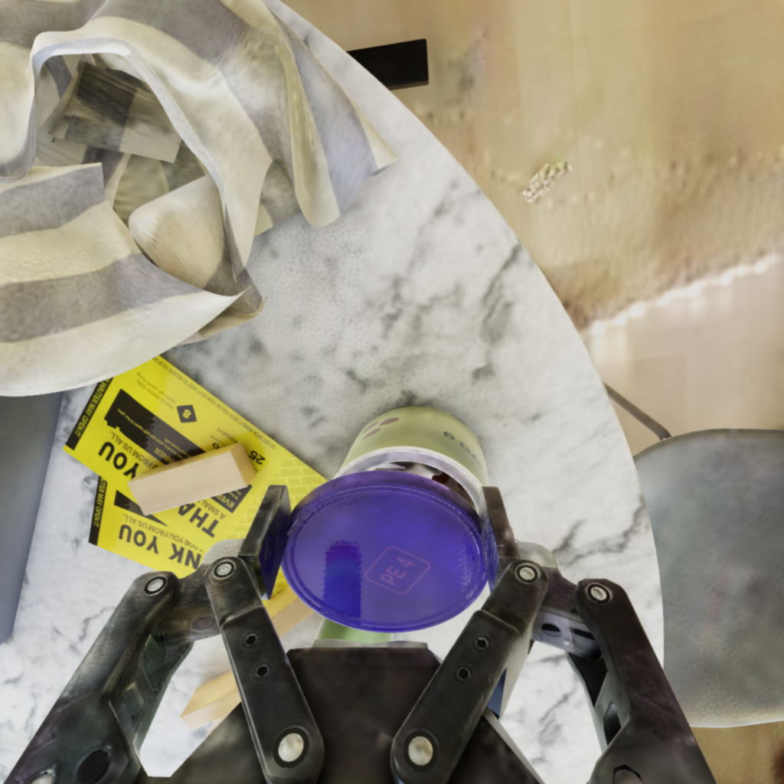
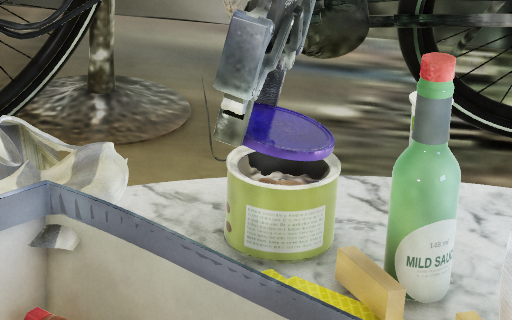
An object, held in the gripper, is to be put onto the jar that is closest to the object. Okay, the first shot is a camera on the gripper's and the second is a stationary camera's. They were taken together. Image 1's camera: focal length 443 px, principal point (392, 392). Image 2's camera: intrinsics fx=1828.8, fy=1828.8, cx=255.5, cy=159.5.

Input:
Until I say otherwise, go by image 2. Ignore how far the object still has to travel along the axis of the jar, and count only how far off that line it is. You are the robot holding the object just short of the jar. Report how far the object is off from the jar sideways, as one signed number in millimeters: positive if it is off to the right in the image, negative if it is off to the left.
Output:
-6.7 mm
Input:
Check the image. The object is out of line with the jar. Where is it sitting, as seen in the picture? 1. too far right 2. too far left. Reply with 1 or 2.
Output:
2
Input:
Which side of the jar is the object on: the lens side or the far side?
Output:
the lens side
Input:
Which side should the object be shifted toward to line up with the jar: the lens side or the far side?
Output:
the far side
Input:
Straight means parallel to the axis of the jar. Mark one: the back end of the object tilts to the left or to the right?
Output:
right
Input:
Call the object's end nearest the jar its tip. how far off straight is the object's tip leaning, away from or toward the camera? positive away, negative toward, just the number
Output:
-2°
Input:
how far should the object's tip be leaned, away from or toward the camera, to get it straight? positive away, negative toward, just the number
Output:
+2°
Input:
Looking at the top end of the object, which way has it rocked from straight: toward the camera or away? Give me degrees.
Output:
Away from the camera, 2°
